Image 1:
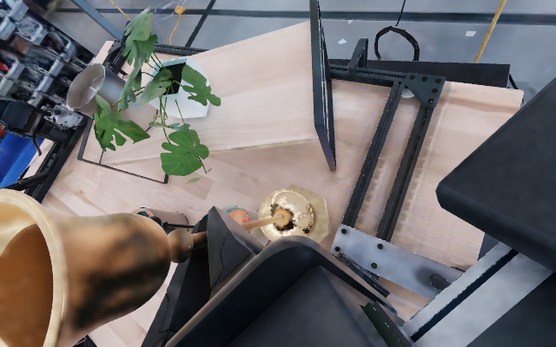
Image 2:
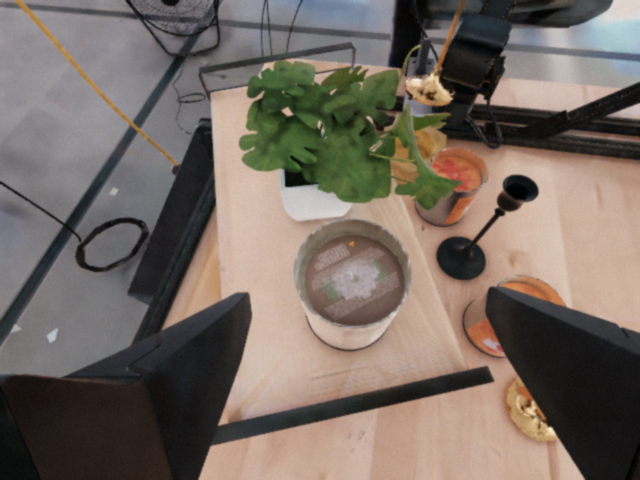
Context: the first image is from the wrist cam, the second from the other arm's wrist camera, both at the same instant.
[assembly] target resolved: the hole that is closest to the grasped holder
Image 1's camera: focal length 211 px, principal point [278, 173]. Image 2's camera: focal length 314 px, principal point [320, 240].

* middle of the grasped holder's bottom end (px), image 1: [285, 216]
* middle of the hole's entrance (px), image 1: [295, 217]
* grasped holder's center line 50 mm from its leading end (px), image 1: [276, 219]
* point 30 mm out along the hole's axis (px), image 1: [290, 216]
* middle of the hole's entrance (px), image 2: [413, 143]
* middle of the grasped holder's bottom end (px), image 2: [429, 91]
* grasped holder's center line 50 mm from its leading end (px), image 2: [443, 52]
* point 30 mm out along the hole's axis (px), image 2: [417, 129]
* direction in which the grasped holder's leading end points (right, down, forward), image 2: [-0.07, 0.56, 0.83]
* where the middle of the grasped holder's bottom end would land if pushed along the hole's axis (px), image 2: [415, 139]
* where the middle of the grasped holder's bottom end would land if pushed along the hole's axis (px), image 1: [300, 221]
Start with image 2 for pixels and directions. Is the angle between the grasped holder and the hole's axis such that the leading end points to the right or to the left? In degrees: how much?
left, 4 deg
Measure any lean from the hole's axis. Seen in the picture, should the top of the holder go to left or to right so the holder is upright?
left
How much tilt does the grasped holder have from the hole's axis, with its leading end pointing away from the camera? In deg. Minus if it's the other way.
-9
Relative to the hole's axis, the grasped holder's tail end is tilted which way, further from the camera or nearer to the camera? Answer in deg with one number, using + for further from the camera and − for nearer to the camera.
9
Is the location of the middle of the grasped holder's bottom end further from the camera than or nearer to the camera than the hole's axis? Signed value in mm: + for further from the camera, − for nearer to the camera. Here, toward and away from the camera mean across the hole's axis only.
10.8
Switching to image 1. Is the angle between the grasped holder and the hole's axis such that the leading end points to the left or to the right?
left
